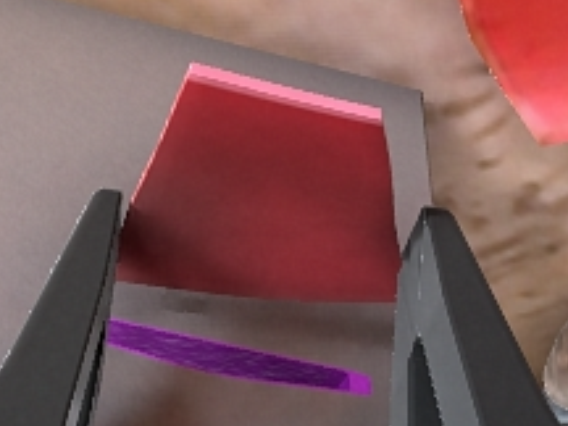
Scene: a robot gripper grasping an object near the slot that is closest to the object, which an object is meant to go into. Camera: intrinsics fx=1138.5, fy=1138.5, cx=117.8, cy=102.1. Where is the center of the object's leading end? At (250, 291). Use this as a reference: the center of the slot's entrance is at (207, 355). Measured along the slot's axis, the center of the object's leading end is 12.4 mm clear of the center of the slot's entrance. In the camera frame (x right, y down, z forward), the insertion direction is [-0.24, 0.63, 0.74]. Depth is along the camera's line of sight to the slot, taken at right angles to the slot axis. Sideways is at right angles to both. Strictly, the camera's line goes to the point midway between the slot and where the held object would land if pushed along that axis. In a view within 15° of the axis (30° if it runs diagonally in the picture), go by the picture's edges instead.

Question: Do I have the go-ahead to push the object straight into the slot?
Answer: No. Swing the object's tail end 10.3° right and 15.0° away from the camera, pivoting on its leading end. Shift the object 4.5 mm towards the camera. Then slide it straight in.
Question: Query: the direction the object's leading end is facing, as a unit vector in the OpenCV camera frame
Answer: [0.05, 0.55, 0.84]
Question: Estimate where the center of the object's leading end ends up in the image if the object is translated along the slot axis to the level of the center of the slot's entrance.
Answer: (223, 334)
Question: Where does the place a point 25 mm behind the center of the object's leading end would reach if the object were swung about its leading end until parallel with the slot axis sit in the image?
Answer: (318, 187)
